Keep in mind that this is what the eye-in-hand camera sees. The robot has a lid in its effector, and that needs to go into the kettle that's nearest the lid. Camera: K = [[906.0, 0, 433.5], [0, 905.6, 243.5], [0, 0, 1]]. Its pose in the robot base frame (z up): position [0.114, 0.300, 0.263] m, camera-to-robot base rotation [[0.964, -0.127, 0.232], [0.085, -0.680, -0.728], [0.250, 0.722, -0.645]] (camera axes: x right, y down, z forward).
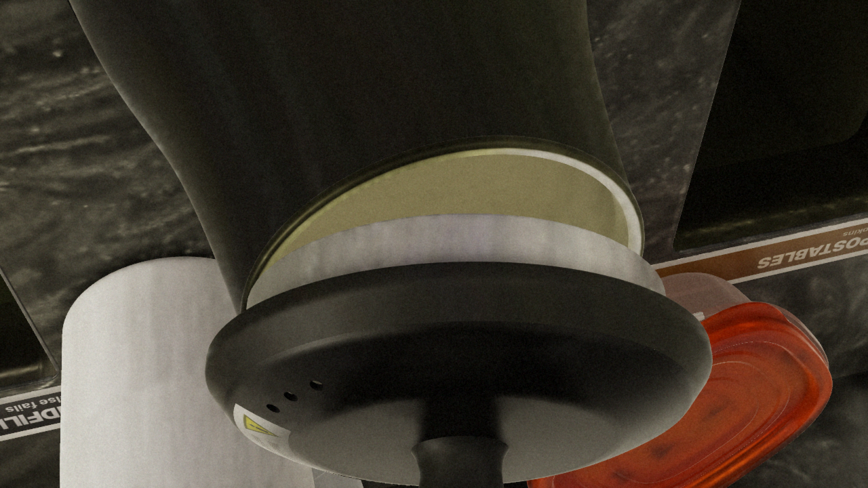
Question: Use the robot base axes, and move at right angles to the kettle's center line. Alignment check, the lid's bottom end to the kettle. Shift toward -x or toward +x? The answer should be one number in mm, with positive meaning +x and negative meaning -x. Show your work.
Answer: Move to the right ≈ 0.1 mm, along [0.95, 0.30, 0.00]
Move away from the viewer ≈ 19.2 mm, along [0.30, -0.95, 0.00]
x: 0.1 × 0.95 + 19.2 × 0.3 = 5.9 mm
=> 5.9
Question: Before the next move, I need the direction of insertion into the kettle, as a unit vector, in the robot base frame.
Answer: [0.00, 0.00, -1.00]
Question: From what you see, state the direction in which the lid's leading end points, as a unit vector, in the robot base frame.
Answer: [0.21, 0.24, -0.95]
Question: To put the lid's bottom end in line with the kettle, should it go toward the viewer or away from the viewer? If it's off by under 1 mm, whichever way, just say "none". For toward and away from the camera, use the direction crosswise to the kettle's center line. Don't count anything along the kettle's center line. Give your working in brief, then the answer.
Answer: Leading end at (455, 316), kettle at (450, 301)
Gap along the axis ≈ 17.3 mm
Pushed straight in, it lands at (430, 242)
Its miss has a component of 63.0 px toward the viewer
Scale that way ≈ 3.28 px/mm
Offset = 63.0 / 3.28 = 19.2 mm
=> away
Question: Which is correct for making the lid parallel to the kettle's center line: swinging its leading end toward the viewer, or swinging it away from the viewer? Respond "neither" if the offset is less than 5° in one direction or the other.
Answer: away
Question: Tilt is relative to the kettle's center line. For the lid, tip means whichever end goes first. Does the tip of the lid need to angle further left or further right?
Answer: Further left
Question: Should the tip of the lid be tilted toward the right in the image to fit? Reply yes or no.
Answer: no
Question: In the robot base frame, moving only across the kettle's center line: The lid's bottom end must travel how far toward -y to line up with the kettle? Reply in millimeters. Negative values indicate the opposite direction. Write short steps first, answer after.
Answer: Move to the right ≈ 0.1 mm, along [0.95, 0.30, 0.00]
Move away from the viewer ≈ 19.2 mm, along [0.30, -0.95, 0.00]
y: 0.1 × 0.3 + 19.2 × -0.95 = -18.2 mm
=> 18.2
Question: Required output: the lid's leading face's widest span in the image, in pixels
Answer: 417 px
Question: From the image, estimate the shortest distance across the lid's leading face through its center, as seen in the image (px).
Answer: 174 px
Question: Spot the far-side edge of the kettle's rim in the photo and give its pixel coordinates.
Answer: (482, 395)
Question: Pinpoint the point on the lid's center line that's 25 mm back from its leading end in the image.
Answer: (460, 463)
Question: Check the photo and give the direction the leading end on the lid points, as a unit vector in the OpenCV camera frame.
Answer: [-0.02, -0.88, 0.48]
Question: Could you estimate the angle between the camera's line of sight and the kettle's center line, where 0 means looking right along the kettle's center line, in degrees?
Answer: 54°
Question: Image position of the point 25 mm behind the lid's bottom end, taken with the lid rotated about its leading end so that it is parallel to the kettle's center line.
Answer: (499, 444)
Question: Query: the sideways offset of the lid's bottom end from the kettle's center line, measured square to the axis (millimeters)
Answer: 19.2 mm
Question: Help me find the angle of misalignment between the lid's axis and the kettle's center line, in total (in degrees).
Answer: 19°
